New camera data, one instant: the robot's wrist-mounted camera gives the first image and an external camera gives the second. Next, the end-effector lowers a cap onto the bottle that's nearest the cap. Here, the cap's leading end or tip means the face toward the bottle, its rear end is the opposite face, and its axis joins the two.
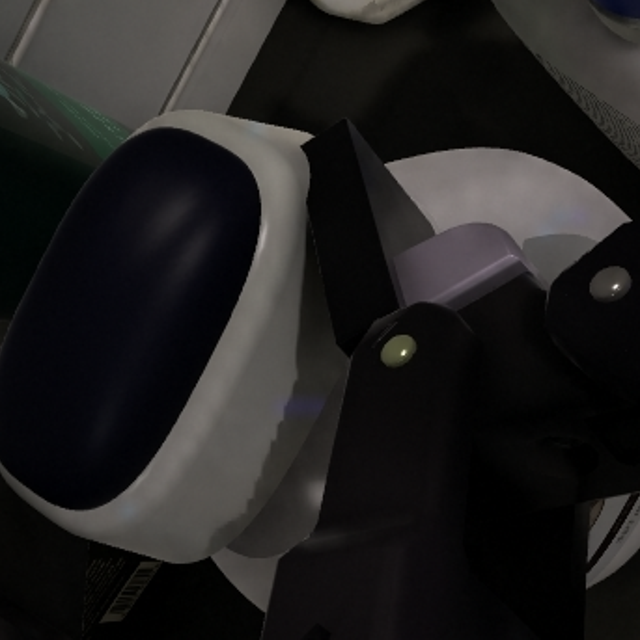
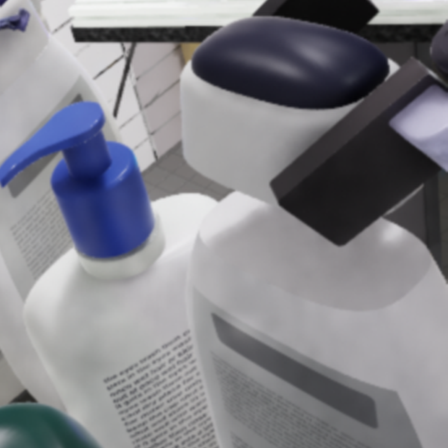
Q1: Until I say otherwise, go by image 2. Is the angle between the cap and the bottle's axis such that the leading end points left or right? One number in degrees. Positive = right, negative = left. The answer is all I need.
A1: -2
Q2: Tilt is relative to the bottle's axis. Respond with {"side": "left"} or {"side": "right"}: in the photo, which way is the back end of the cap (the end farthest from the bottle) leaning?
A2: {"side": "right"}
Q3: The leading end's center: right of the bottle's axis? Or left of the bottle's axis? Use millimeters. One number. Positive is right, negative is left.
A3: +1.0
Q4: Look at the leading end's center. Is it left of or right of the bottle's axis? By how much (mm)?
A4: 1.0 mm right
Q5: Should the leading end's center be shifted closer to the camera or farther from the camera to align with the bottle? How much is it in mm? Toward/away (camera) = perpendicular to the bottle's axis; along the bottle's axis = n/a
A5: 1.7 mm closer
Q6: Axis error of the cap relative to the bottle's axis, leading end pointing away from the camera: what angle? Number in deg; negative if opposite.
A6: -2
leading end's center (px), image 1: (227, 344)
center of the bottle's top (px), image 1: (301, 365)
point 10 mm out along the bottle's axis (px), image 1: (270, 357)
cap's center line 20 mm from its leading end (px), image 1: (150, 325)
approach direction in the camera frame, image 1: [0.49, 0.17, 0.86]
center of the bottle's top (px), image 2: (305, 241)
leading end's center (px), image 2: (295, 158)
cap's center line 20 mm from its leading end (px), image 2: (286, 89)
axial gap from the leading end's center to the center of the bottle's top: 26.4 mm
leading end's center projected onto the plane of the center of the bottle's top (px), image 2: (309, 236)
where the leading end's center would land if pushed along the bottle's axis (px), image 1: (312, 368)
